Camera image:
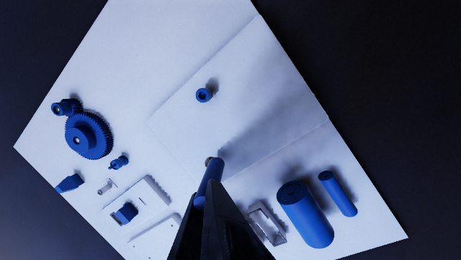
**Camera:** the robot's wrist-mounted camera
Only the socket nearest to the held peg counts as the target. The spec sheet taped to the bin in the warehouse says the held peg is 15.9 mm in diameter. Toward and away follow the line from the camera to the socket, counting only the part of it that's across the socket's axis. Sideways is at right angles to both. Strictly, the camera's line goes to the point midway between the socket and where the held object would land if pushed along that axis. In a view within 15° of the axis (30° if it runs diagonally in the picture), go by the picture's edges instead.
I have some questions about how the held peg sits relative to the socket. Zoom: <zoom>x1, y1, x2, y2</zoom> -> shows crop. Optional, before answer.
<zoom>160, 120, 260, 220</zoom>
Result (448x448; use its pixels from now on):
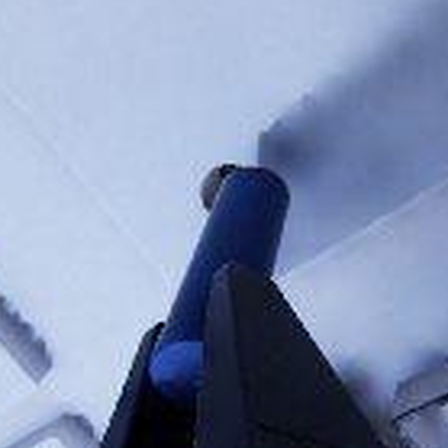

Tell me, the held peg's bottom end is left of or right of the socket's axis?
Right

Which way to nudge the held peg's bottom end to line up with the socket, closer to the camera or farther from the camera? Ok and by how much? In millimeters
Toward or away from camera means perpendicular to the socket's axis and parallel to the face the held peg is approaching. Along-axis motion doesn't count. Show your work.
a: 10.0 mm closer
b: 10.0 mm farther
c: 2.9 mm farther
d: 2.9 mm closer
Leading end at (255, 195), socket at (233, 196)
Gap along the axis ≈ 10.7 mm
Pushed straight in, it lands at (266, 173)
Its miss has a component of 36.1 px closer to the camera
Scale that way ≈ 3.61 px/mm
Offset = 36.1 / 3.61 = 10.0 mm
Answer: b

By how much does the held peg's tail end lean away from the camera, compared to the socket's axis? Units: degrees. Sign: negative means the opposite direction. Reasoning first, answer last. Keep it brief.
Leading end at (255, 195)
30 mm back along its center line: (224, 291)
If it were straight, that would be at (212, 274)
The difference has a component of 9.0 px farther from the camera
At about 4.49 px/mm, that's 9.0 / 4.49 = 2.0 mm
Its tail end leans asin(2.0 / 30) = 4° that way, so its leading end points closer to the camera
Answer: 4
